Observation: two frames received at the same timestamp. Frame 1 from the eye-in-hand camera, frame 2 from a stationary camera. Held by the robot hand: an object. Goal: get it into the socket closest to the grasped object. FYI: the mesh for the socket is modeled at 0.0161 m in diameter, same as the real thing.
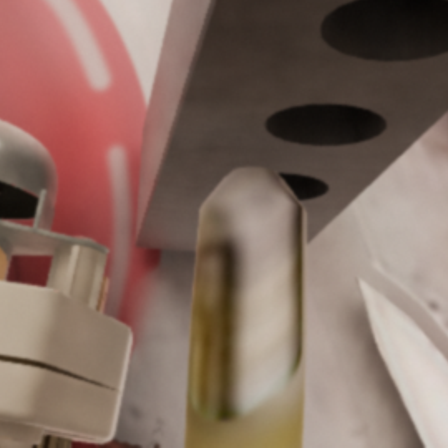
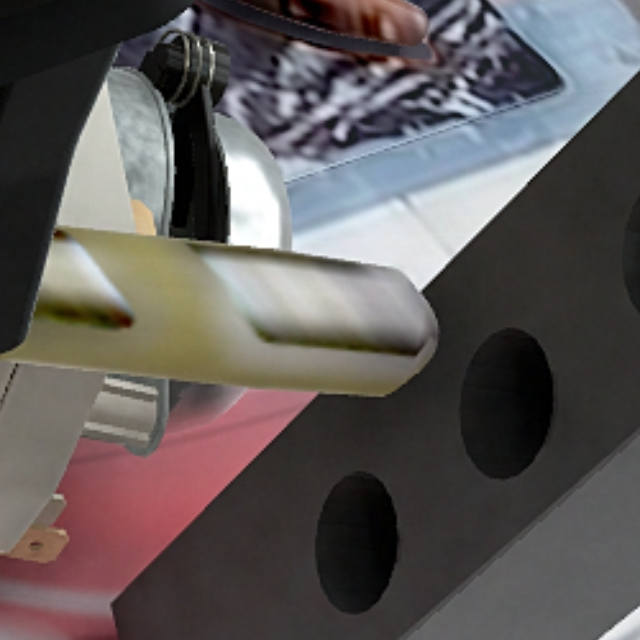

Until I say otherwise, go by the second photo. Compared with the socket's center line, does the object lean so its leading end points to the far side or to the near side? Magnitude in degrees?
1° to the near side
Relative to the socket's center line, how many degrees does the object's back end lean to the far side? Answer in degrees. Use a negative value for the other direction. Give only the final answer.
1
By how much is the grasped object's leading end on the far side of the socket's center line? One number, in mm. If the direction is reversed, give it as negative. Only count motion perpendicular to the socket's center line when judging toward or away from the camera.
6.9
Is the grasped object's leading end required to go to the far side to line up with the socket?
No
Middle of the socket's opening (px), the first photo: (325, 126)
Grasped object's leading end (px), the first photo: (254, 173)
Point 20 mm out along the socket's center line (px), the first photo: (324, 274)
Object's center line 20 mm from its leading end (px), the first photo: (248, 327)
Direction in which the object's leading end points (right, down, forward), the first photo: [0.03, -0.95, 0.30]
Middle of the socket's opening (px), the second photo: (505, 403)
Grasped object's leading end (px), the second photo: (422, 335)
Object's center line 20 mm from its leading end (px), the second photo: (263, 318)
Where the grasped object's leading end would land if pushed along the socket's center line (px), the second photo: (473, 342)
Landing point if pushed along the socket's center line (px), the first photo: (255, 125)
